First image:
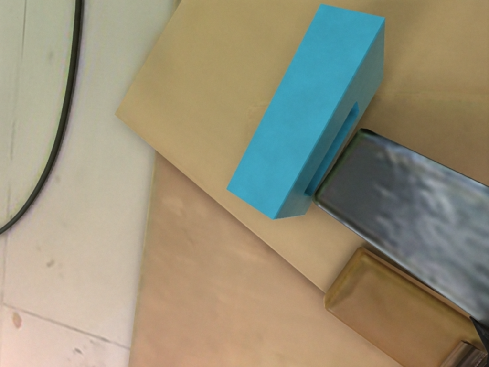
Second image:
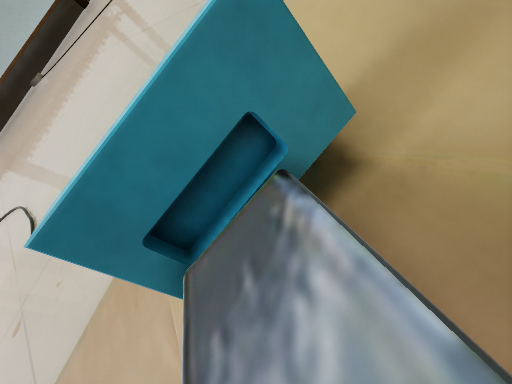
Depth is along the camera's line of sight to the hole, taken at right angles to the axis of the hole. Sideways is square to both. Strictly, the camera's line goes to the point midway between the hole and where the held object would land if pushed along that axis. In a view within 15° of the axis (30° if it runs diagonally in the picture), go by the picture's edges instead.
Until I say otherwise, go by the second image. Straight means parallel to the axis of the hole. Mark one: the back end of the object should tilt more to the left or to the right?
right
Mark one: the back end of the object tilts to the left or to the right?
left
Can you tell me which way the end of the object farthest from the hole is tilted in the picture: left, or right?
Left
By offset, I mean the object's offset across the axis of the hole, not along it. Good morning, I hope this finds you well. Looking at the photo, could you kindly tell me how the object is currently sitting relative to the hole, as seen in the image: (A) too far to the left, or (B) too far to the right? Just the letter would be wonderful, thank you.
B
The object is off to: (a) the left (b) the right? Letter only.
b
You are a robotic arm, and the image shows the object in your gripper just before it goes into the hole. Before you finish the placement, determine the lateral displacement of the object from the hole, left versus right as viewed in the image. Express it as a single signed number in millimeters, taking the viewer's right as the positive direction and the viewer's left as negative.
+1.6 mm
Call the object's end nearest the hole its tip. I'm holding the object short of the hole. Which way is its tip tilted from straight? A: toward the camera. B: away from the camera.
B
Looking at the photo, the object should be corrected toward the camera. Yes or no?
Yes
